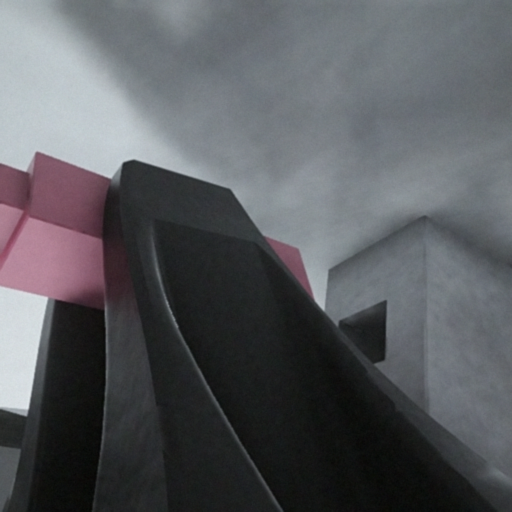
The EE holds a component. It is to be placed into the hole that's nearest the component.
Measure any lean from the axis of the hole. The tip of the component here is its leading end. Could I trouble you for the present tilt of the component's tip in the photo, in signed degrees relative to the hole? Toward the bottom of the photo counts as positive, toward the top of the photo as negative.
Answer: -6.4°
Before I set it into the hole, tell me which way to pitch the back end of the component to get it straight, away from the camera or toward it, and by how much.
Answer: Away from the camera by 9.9°
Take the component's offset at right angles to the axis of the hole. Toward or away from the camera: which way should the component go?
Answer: Away from the camera
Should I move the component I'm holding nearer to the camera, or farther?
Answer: I should move it farther.
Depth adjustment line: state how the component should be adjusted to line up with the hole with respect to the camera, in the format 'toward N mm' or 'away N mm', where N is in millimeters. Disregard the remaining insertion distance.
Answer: away 6.4 mm
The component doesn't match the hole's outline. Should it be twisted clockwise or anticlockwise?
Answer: clockwise
